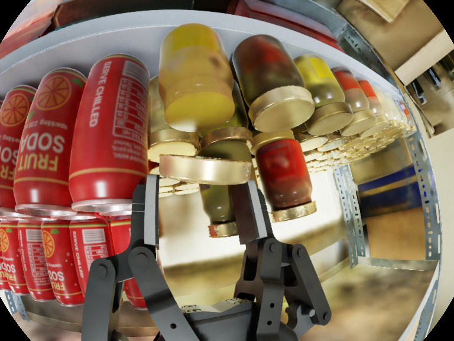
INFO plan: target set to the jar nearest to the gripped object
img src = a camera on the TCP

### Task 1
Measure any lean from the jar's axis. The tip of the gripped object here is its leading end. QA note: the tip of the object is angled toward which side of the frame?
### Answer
Right

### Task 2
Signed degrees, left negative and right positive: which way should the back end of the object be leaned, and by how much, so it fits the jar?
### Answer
+14°

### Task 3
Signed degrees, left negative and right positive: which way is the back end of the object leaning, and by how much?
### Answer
-14°

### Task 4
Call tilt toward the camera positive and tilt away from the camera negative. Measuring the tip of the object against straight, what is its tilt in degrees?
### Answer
+20°

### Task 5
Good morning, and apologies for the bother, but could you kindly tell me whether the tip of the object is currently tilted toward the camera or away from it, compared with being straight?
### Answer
Toward

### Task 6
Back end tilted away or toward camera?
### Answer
away
